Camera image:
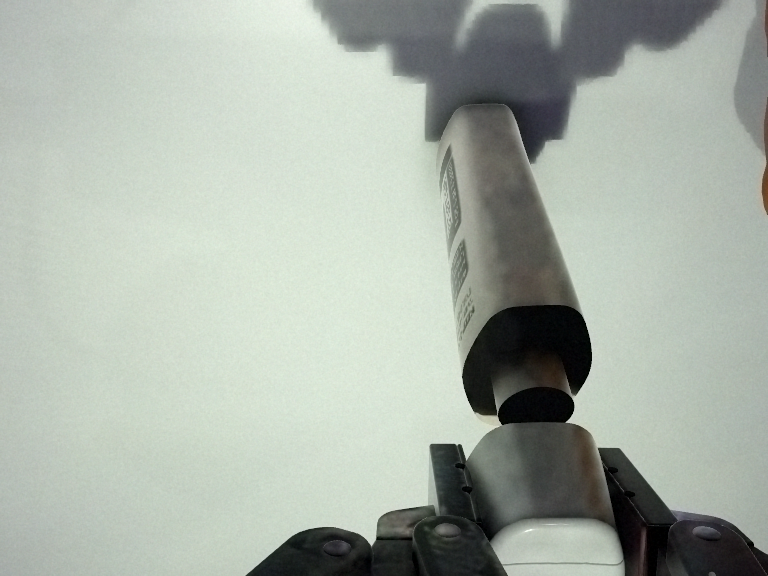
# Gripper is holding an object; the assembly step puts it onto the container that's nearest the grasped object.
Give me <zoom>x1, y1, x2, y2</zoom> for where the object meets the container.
<zoom>360, 246, 690, 576</zoom>
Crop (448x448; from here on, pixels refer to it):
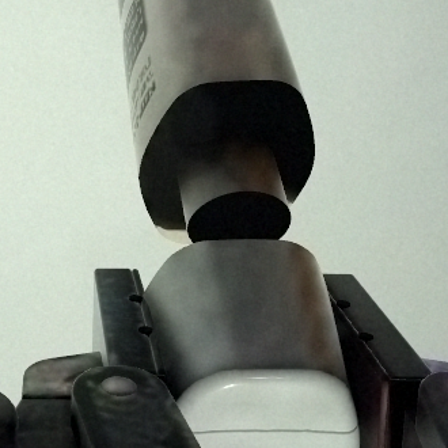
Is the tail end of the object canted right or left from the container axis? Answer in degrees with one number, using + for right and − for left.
-1
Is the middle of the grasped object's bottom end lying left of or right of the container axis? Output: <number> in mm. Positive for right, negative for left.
-5.6
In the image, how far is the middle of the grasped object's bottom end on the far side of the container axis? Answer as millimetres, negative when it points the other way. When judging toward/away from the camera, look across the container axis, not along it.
0.0
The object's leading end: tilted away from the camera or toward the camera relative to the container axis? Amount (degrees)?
5 degrees away
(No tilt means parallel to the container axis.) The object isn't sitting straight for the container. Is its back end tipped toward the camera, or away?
Toward
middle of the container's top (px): (239, 225)
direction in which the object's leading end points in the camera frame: [0.00, -0.61, 0.79]
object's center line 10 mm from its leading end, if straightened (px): (240, 393)
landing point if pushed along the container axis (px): (207, 231)
